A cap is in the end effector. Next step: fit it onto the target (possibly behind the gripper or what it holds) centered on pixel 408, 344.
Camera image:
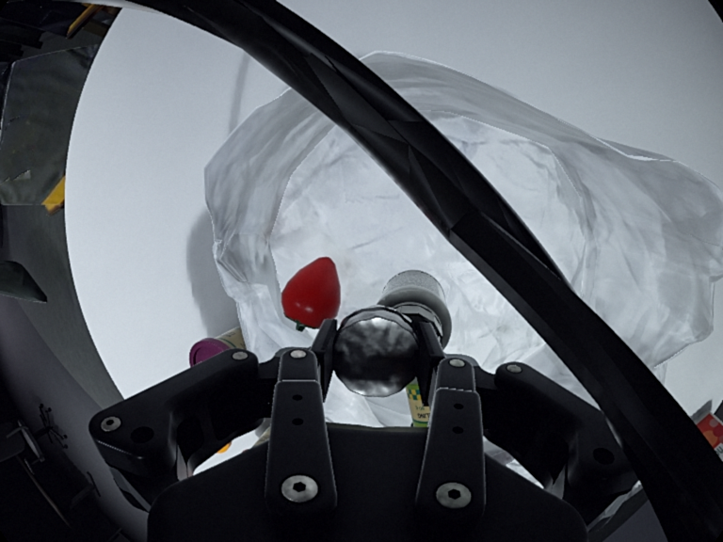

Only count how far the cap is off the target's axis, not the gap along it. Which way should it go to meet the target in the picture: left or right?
Right
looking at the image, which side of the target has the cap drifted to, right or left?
left
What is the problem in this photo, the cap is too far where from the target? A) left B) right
A
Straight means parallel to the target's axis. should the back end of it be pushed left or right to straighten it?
left
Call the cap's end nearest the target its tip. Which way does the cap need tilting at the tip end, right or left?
Right
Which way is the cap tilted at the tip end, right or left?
Left
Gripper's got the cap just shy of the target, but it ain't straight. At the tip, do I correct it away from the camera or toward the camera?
Toward
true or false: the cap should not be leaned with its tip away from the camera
true
